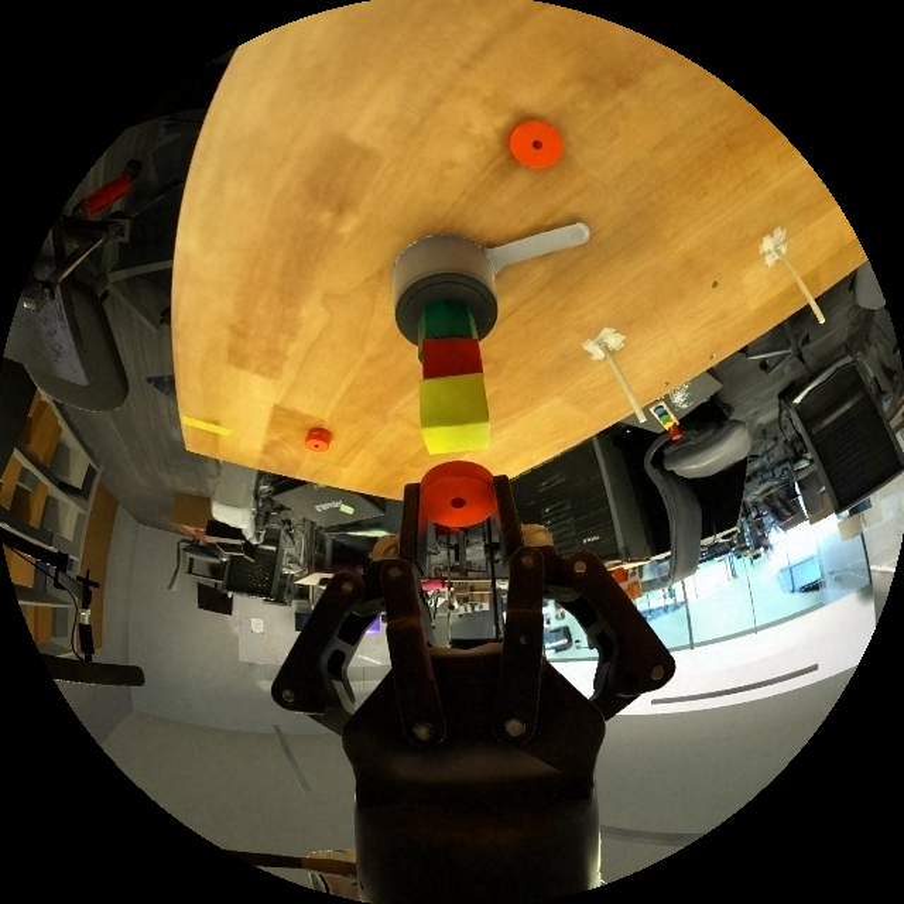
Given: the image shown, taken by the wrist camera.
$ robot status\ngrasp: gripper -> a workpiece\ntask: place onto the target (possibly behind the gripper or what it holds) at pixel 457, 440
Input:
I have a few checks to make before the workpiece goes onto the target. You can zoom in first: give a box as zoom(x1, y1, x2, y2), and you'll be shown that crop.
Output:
zoom(380, 390, 530, 540)
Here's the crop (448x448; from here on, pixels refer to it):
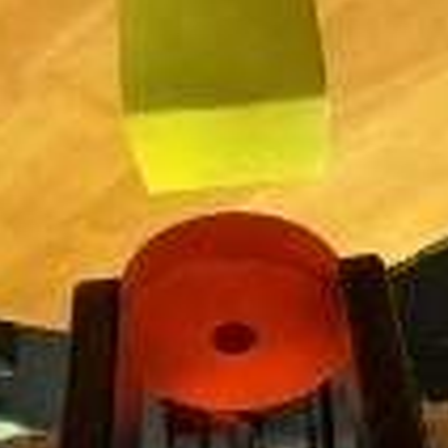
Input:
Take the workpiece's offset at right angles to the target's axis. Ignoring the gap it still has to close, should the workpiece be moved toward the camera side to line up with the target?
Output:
No
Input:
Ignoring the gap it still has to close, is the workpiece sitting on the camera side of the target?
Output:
Yes
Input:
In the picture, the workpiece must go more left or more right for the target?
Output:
More right
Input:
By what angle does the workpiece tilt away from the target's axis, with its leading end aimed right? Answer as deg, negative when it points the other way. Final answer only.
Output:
1
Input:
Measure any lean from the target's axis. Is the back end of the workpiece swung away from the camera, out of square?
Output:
No
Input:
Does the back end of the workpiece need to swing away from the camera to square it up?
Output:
Yes
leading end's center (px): (233, 292)
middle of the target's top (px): (231, 150)
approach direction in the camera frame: [-0.07, -0.88, 0.48]
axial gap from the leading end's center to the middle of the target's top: 27.3 mm
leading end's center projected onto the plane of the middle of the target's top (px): (221, 144)
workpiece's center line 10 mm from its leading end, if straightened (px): (238, 352)
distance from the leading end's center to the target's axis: 2.8 mm
